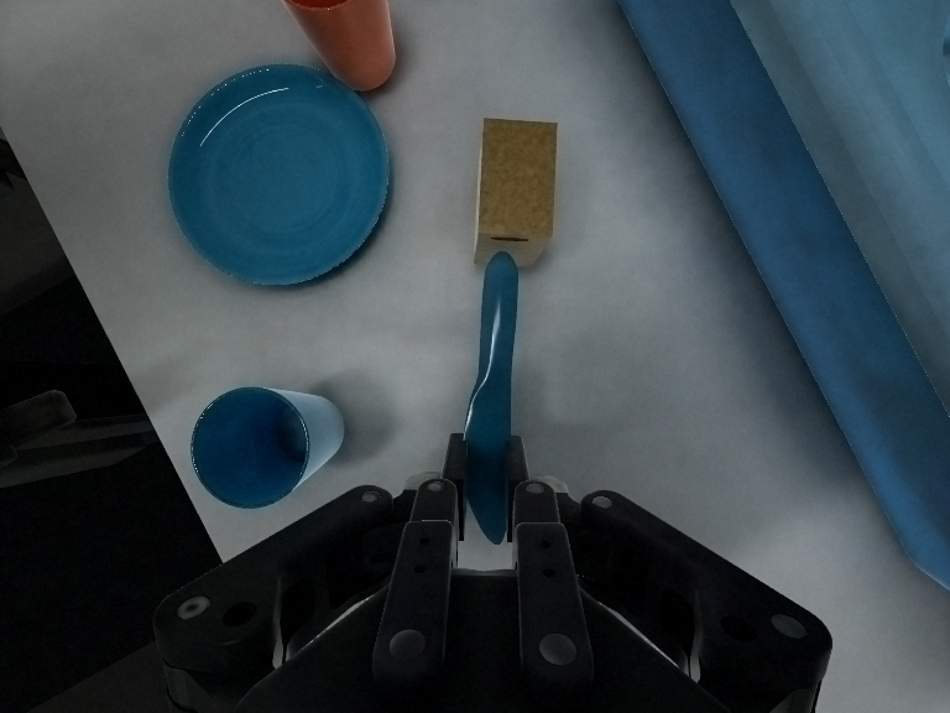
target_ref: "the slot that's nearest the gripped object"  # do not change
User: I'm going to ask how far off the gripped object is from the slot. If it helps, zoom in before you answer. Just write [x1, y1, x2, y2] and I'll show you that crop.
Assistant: [430, 200, 600, 370]
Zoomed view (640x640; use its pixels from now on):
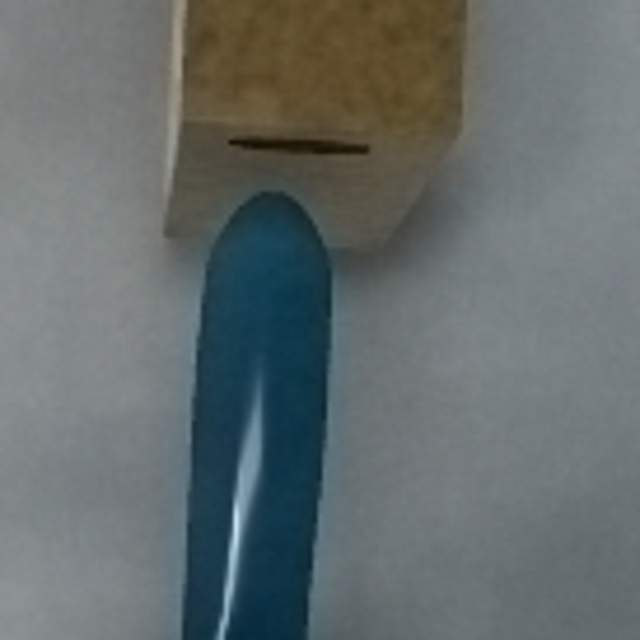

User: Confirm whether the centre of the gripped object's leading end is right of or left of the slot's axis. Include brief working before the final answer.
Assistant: Leading end at x=273, y=194, slot at x=300, y=146
Gap along the axis ≈ 3.6 mm
Pushed straight in, it lands at x=274, y=159
Its miss has a component of 24.8 px left
Scale that way ≈ 10.21 px/mm
Offset = 24.8 / 10.21 = 2.4 mm
Answer: Left

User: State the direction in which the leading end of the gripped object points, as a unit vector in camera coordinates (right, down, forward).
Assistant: [0.06, -1.00, 0.06]

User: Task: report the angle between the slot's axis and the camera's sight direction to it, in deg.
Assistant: 73°

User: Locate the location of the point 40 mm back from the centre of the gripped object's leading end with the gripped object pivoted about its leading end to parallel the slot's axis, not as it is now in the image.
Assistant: x=254, y=596
